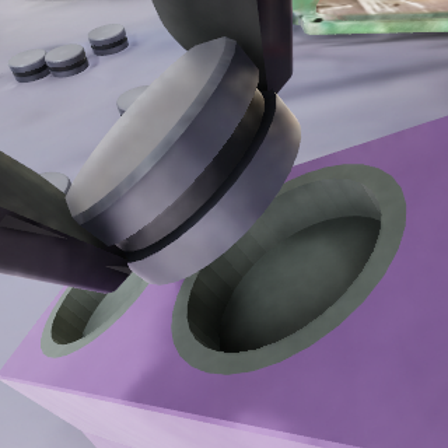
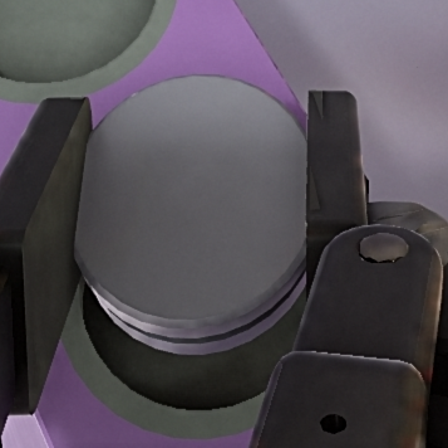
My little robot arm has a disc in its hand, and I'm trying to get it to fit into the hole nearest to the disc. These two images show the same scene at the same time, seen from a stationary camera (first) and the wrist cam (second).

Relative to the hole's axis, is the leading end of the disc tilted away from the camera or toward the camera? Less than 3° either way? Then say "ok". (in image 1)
ok
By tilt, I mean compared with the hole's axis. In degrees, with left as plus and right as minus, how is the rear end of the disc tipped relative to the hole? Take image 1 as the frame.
+6°
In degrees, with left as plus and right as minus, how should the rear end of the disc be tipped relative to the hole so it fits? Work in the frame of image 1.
-6°
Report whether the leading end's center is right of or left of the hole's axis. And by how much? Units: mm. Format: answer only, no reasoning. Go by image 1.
Left, 1 mm
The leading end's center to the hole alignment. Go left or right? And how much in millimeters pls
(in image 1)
Right, 1 mm
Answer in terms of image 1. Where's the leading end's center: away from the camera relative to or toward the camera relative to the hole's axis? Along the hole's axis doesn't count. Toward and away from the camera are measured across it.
Away
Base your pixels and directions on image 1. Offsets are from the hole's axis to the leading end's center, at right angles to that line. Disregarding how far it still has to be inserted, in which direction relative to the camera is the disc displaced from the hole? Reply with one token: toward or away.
away
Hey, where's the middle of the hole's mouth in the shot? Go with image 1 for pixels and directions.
(273, 257)
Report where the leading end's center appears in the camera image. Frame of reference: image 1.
(215, 198)
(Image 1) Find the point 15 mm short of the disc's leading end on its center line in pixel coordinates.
(143, 129)
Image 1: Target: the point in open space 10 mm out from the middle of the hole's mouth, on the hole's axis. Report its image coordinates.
(239, 215)
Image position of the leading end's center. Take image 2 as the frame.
(203, 230)
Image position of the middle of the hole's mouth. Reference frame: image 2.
(205, 273)
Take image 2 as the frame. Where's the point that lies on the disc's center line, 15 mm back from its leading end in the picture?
(194, 192)
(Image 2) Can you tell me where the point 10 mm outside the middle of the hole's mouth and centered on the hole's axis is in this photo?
(207, 251)
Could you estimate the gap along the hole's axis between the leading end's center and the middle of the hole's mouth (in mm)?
14 mm
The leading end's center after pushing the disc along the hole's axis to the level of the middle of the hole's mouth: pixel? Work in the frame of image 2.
(200, 262)
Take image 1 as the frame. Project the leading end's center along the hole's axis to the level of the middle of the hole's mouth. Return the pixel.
(266, 257)
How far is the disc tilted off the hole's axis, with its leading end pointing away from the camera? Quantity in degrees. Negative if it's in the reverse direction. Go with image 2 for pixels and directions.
1
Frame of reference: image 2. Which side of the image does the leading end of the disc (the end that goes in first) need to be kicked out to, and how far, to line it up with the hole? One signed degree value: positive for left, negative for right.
6°
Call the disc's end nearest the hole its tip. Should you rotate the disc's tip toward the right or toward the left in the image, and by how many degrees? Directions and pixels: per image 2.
Toward the left, 6°
